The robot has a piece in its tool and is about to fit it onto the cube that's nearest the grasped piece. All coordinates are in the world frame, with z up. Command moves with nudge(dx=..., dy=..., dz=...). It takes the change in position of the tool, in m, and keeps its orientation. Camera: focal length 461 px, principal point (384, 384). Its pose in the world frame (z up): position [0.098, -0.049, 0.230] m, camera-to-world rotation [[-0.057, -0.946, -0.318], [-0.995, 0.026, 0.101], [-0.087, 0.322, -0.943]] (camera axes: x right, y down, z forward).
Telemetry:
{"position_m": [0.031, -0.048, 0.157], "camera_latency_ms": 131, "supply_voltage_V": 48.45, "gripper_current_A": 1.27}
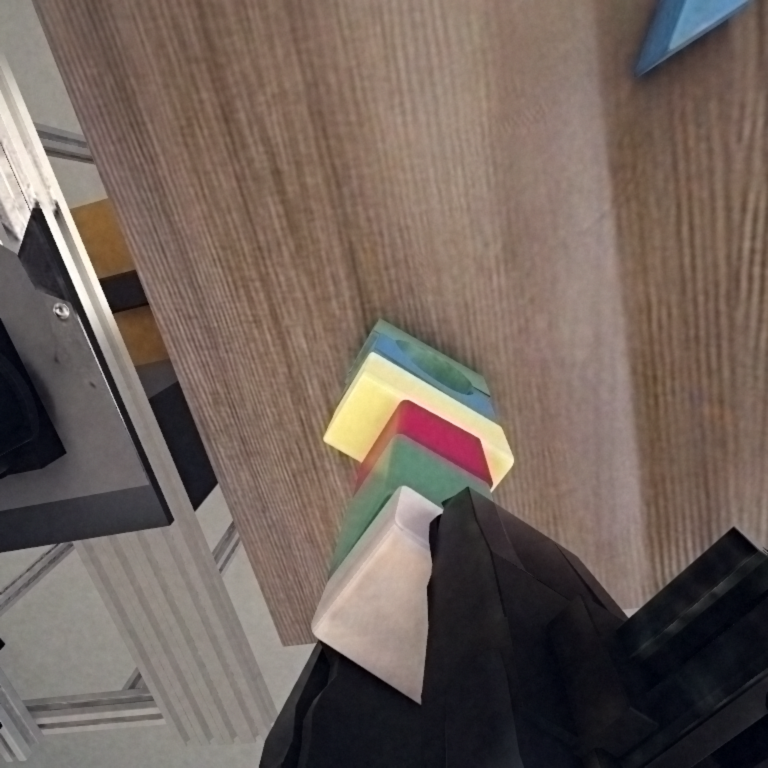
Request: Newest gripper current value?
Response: 1.27 A

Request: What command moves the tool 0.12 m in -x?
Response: nudge(dx=-0.120, dy=0.000, dz=0.000)

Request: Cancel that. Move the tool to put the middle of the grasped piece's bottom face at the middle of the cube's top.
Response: nudge(dx=-0.003, dy=0.002, dz=-0.003)
